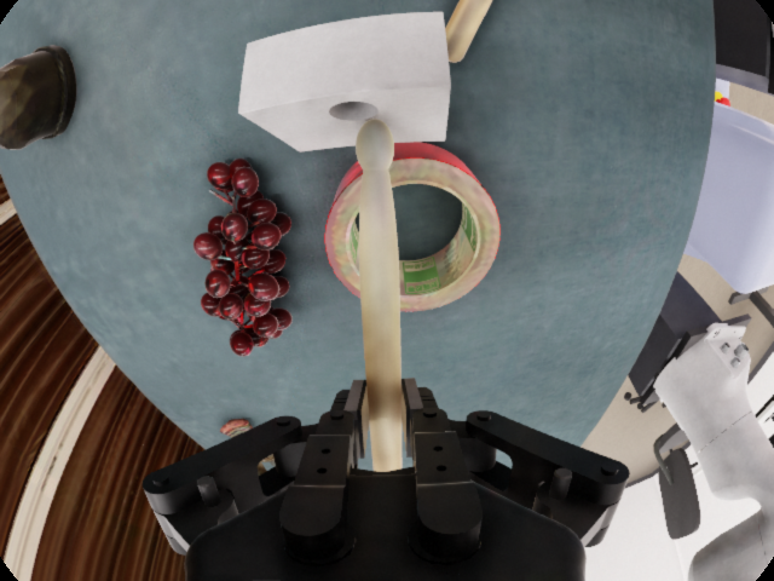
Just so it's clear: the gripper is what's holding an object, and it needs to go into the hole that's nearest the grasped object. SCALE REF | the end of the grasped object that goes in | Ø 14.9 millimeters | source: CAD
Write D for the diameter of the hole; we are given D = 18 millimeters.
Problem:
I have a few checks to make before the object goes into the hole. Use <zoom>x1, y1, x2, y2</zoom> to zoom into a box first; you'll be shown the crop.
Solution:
<zoom>260, 70, 470, 280</zoom>
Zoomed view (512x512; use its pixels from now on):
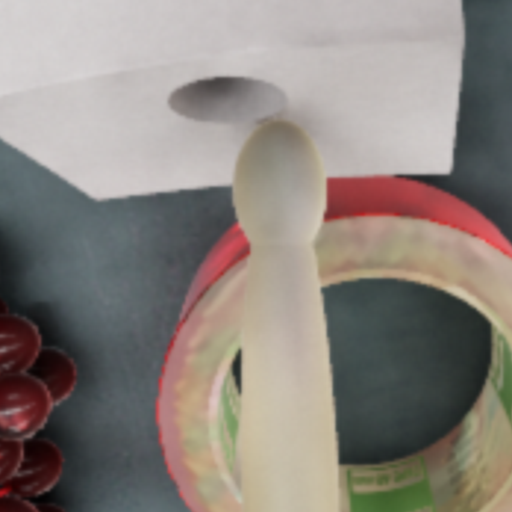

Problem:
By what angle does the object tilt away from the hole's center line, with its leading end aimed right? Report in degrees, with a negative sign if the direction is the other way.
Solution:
-1

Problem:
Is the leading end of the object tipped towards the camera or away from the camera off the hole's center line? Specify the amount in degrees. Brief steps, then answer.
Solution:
If it were straight, the object would be seen about 67° from end-on
It's seen about 76° from end-on
Its back end leans 76 - 67 = 9° away from the camera, so its leading end points towards the camera
=> 9° towards

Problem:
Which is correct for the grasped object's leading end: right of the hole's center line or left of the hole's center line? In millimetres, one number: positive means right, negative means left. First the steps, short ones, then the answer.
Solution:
Leading end at (277, 119), hole at (227, 101)
Gap along the axis ≈ 0.4 mm
Pushed straight in, it lands at (277, 117)
Its miss has a component of 49.9 px right
Scale that way ≈ 6.46 px/mm
Offset = 49.9 / 6.46 = 7.7 mm
=> 7.7

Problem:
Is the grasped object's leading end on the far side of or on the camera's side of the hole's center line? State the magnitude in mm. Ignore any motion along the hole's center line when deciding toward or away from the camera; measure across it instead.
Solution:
6.9 mm to the far side

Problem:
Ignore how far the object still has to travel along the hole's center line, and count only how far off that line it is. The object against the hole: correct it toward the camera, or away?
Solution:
toward the camera
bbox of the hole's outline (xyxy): [167, 76, 287, 123]
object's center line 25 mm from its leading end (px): (282, 271)
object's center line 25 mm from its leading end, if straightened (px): (279, 268)
